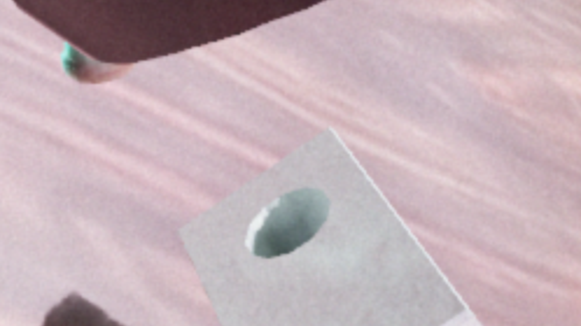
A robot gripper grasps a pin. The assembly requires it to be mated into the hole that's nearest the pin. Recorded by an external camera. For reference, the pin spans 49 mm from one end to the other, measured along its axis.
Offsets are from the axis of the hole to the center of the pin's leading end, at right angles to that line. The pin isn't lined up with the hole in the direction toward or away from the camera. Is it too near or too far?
Too far
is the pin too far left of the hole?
yes
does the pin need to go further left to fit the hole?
no
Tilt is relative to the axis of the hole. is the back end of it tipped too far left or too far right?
right
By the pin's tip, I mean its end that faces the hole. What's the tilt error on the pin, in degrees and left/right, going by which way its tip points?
24.9° left
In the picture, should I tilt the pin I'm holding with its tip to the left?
No
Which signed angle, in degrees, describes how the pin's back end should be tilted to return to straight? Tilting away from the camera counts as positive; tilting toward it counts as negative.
+10.1°
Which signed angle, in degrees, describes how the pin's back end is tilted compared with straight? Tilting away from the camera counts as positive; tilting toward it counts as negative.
-10.1°
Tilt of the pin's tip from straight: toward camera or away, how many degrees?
Away, 10.1°
